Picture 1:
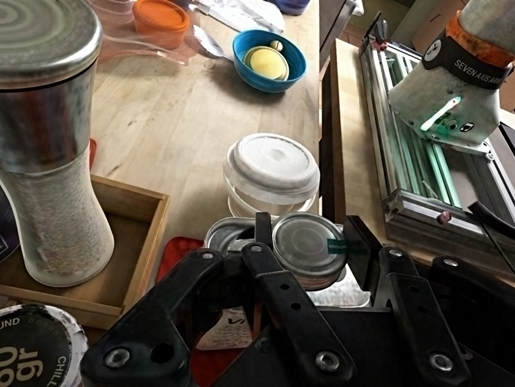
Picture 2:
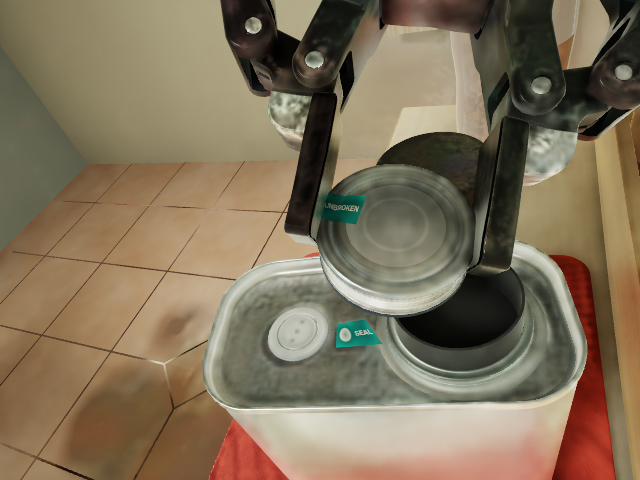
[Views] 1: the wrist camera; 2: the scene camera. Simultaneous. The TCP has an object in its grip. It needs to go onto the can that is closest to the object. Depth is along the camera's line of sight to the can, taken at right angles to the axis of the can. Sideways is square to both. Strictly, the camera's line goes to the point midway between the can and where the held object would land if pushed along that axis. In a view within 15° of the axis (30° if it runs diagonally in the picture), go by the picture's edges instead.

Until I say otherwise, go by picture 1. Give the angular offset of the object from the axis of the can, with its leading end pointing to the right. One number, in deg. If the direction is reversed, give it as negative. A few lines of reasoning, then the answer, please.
Leading end at (303, 255)
10 mm back along its center line: (306, 244)
If it were straight, that would be at (311, 247)
The difference has a component of 5.6 px to the left
At about 1.97 px/mm, that's 5.6 / 1.97 = 2.8 mm
Its tail end leans asin(2.8 / 10) = 16° that way, so its leading end points to the right
Answer: +16
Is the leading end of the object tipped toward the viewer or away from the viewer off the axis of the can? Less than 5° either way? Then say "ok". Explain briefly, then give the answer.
Leading end at (303, 255)
10 mm back along its center line: (306, 244)
If it were straight, that would be at (311, 247)
The difference has a component of 0.1 px away from the viewer
At about 1.5 px/mm, that's 0.1 / 1.5 = 0.1 mm
Its tail end leans asin(0.1 / 10) = 1° that way, so its leading end points toward the viewer
Answer: ok
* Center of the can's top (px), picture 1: (265, 254)
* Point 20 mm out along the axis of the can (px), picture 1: (278, 239)
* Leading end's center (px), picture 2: (392, 248)
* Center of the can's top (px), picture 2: (454, 293)
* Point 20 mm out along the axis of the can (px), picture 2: (449, 247)
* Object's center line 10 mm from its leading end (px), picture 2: (394, 229)
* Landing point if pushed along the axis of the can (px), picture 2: (399, 280)
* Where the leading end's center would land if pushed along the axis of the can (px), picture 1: (292, 266)
